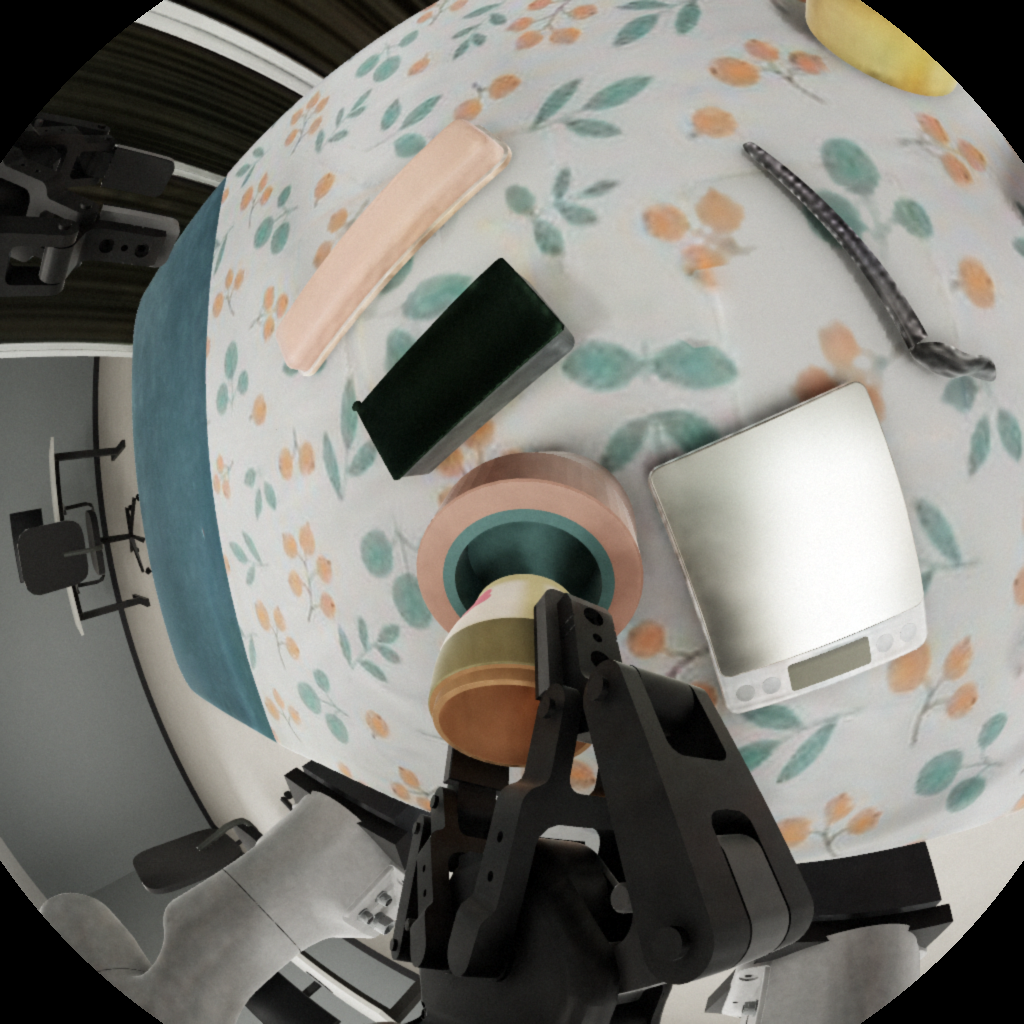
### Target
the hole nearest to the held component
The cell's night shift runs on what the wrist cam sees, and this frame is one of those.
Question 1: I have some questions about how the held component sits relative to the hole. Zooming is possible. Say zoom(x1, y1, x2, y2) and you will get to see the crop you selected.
zoom(410, 410, 780, 780)
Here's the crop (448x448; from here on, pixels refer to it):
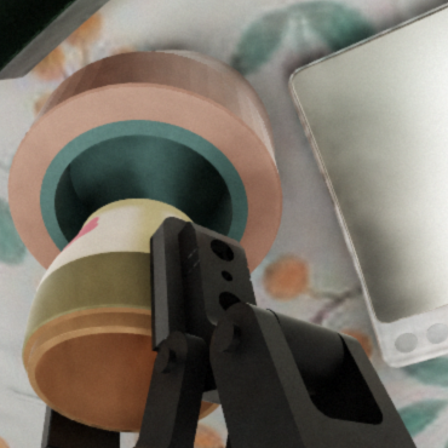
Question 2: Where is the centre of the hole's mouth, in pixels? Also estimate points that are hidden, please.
(142,214)
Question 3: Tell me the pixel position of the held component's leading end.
(140,245)
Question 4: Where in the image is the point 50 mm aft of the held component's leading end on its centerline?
(128,370)
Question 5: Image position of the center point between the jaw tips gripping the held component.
(133,312)
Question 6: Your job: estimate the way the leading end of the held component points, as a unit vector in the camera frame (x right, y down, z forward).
[0.09, -0.48, 0.88]
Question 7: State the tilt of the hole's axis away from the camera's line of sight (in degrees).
37 degrees
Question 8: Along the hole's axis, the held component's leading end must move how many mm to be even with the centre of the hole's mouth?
3.0 mm
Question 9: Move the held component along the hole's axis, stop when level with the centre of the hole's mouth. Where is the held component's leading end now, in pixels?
(141,239)
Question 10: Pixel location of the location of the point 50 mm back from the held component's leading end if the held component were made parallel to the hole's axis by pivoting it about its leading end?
(122,365)
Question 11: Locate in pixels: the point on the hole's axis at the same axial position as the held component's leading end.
(141,220)
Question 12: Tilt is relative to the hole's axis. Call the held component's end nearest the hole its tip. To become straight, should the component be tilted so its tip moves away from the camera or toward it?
It should be tilted so its tip moves away from the camera.
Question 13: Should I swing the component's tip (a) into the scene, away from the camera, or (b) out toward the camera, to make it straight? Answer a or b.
a
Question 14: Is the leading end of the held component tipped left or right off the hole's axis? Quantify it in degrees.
left, 2 degrees
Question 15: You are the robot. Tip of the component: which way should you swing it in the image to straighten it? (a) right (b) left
a
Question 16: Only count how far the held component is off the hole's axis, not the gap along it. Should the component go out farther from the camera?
No
